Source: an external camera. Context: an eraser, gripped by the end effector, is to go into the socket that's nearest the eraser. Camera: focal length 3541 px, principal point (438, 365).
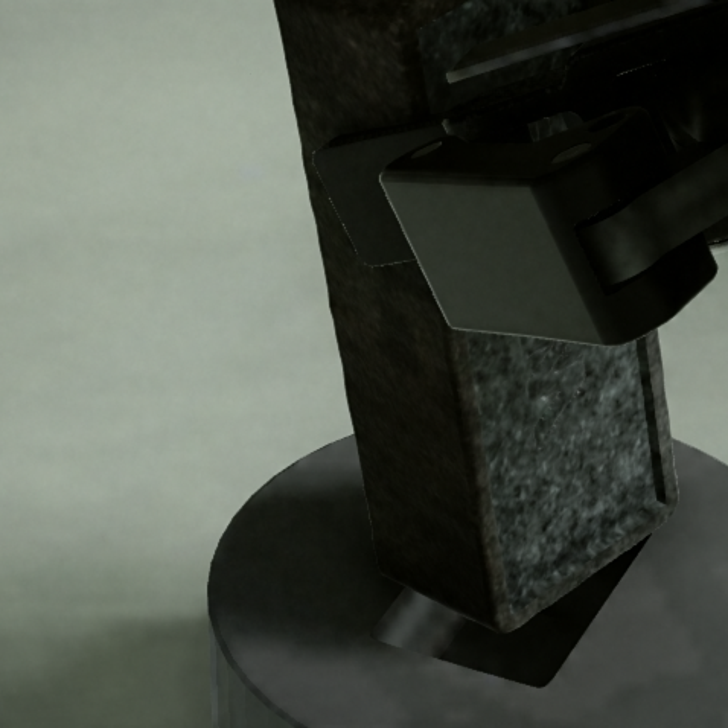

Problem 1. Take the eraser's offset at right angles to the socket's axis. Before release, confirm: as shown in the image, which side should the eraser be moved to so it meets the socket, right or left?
Left
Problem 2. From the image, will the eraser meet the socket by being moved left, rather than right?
Yes
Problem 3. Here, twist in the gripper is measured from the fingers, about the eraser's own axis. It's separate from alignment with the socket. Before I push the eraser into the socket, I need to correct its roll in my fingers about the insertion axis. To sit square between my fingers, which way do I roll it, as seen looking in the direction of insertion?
Counterclockwise
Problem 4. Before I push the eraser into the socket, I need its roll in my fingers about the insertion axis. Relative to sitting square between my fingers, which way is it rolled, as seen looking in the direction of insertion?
Clockwise
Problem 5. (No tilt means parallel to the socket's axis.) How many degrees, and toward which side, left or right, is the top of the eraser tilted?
8 degrees, left
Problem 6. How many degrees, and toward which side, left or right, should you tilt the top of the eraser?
8 degrees, right
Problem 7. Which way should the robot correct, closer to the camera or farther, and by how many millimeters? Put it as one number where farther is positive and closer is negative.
-5.3 mm
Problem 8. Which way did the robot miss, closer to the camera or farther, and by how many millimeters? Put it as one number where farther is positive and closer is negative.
+5.3 mm
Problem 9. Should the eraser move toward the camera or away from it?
toward
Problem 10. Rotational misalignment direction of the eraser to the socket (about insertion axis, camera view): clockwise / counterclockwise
clockwise
